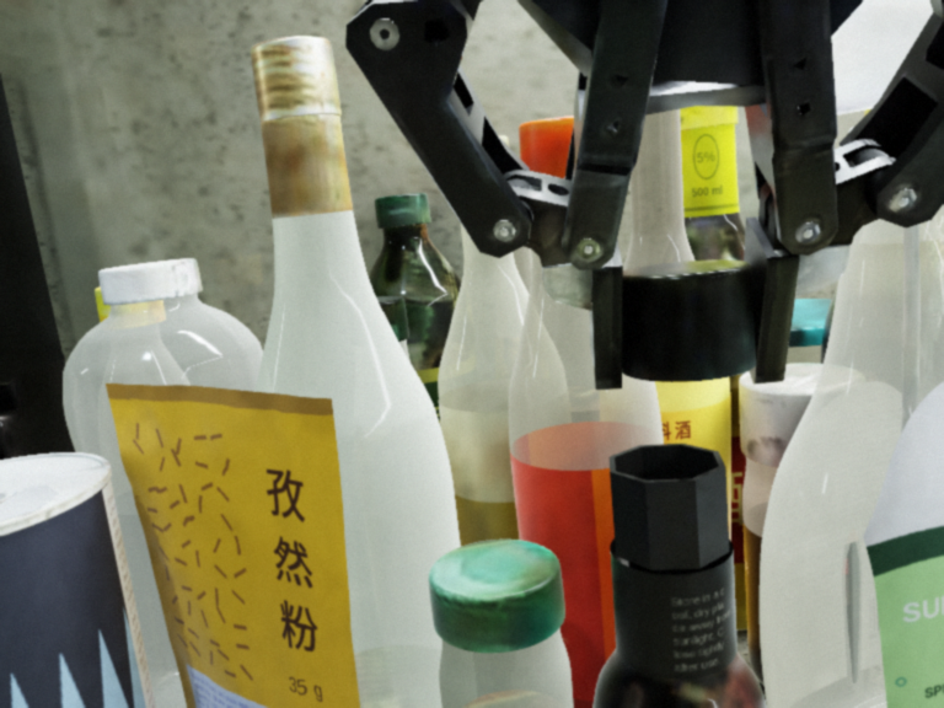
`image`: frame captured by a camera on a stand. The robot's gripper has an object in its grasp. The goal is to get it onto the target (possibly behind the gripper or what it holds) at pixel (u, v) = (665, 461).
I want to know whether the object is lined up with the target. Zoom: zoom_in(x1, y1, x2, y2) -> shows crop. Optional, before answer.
zoom_in(540, 200, 870, 530)
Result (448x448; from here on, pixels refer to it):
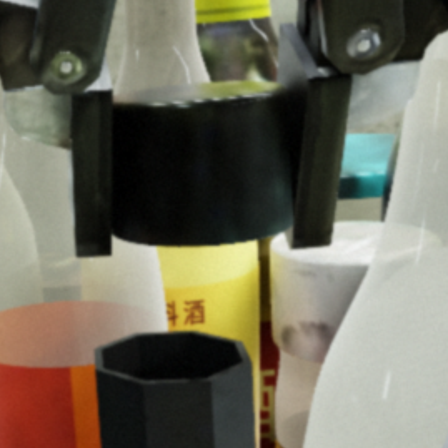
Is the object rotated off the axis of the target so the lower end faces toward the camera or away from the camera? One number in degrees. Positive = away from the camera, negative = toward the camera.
0
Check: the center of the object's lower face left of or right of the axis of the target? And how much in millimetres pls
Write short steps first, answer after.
Lower end at [199, 225], target at [170, 355]
Gap along the axis ≈ 20.1 mm
Pushed straight on, it lands at [205, 327]
Its miss has a component of 36.4 px right
Scale that way ≈ 5.52 px/mm
Offset = 36.4 / 5.52 = 6.6 mm
Final answer: right, 6.6 mm
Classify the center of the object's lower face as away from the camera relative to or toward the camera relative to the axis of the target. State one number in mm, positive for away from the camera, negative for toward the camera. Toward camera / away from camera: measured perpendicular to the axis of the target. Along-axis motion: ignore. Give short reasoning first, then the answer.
Lower end at [199, 225], target at [170, 355]
Gap along the axis ≈ 20.1 mm
Pushed straight on, it lands at [205, 327]
Its miss has a component of 27.2 px away from the camera
Scale that way ≈ 1.76 px/mm
Offset = 27.2 / 1.76 = 15.5 mm
Final answer: 15.5
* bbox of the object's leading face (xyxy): [109, 206, 294, 248]
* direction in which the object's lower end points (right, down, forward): [0.11, 0.98, 0.18]
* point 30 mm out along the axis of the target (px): [160, 192]
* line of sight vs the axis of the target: 70°
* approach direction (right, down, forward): [0.10, 0.98, 0.19]
